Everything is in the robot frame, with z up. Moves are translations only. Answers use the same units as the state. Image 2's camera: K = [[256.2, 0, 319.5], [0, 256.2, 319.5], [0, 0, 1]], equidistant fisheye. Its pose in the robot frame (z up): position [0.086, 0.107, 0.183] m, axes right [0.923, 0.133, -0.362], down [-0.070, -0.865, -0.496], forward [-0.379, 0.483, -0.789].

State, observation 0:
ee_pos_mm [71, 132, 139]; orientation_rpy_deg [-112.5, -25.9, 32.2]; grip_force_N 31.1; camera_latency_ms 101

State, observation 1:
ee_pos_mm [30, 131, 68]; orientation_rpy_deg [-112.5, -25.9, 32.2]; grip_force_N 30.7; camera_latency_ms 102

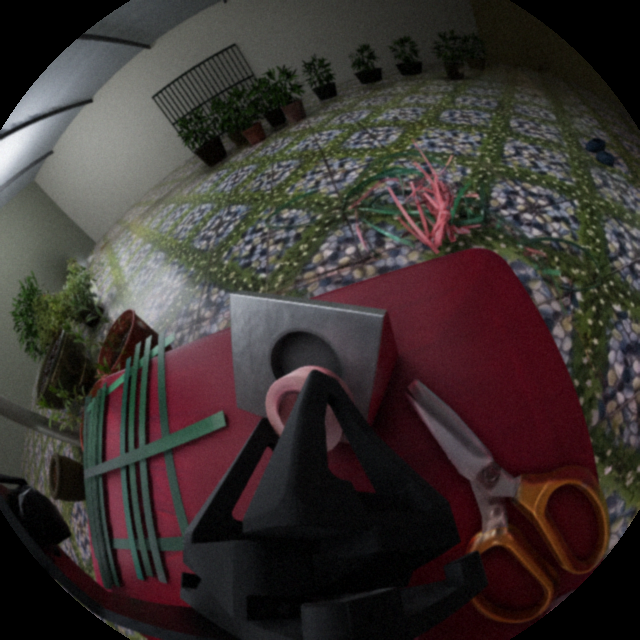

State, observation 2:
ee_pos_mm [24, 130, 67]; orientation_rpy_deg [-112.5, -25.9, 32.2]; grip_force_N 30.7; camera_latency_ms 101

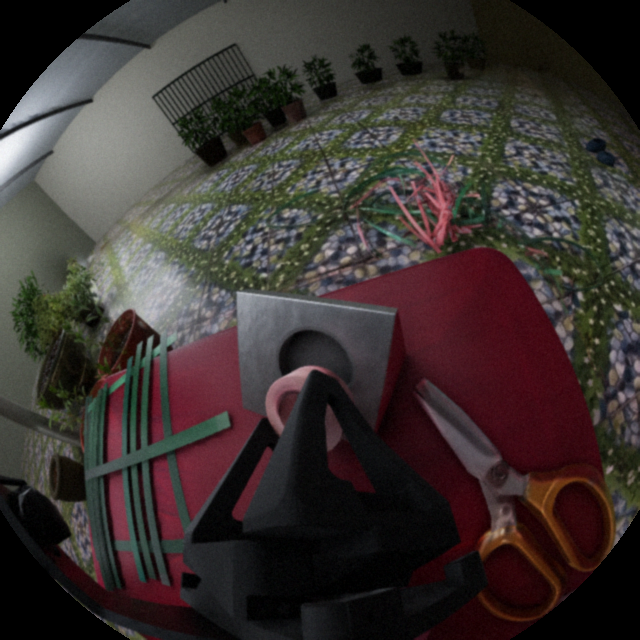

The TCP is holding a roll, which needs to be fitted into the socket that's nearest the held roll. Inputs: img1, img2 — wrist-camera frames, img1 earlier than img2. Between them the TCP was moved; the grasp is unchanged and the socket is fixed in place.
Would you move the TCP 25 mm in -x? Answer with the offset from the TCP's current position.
[-25, 0, 0]

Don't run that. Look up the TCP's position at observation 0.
[71, 132, 139]

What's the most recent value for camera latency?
101 ms
